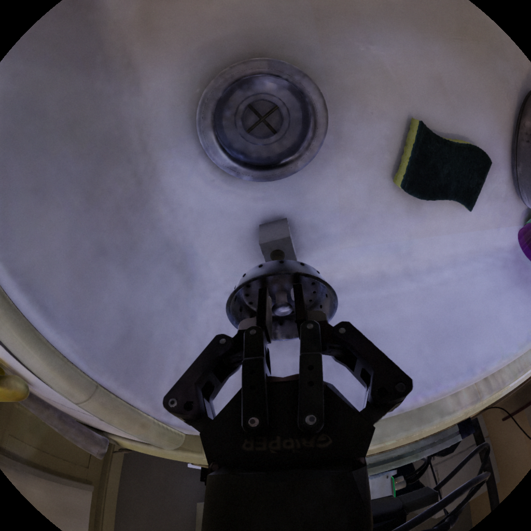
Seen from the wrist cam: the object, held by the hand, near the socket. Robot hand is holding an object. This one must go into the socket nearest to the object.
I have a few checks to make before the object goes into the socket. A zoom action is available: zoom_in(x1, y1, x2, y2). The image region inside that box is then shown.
zoom_in(220, 200, 320, 300)
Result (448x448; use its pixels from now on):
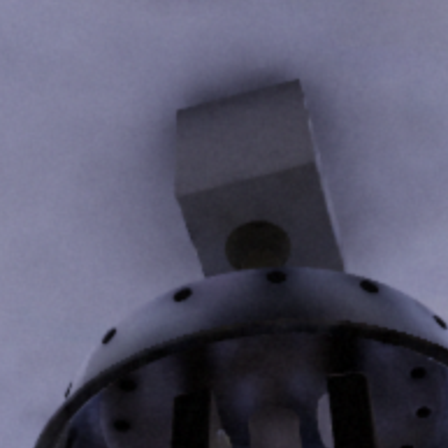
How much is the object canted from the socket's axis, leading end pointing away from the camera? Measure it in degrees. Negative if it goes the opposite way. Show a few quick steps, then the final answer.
If it were straight, the object would be seen about 36° from end-on
It's seen about 40° from end-on
Its rear end leans 40 - 36 = 4° away from the camera, so its leading end points toward the camera
Final answer: -4
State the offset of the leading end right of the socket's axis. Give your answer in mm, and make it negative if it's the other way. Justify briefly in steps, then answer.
Leading end at (260, 260), socket at (258, 248)
Gap along the axis ≈ 1.5 mm
Pushed straight in, it lands at (260, 256)
Its miss has a component of 1.2 px right
Scale that way ≈ 4.89 px/mm
Offset = 1.2 / 4.89 = 0.2 mm
Final answer: 0.2
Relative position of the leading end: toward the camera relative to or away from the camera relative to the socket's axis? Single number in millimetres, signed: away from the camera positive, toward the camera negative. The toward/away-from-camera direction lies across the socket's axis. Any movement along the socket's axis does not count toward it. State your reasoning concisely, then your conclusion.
Leading end at (260, 260), socket at (258, 248)
Gap along the axis ≈ 1.5 mm
Pushed straight in, it lands at (260, 256)
Its miss has a component of 8.2 px away from the camera
Scale that way ≈ 3.96 px/mm
Offset = 8.2 / 3.96 = 2.1 mm
Final answer: 2.1
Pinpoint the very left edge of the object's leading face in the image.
(241, 262)
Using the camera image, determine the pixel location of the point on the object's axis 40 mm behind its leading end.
(272, 406)
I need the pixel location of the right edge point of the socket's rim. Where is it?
(291, 245)
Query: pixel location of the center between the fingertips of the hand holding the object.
(275, 425)
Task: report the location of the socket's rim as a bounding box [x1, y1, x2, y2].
[224, 221, 291, 275]
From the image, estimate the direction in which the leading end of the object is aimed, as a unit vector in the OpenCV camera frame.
[-0.01, -0.66, 0.75]
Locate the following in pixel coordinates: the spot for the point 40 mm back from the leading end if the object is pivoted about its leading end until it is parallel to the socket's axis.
(272, 397)
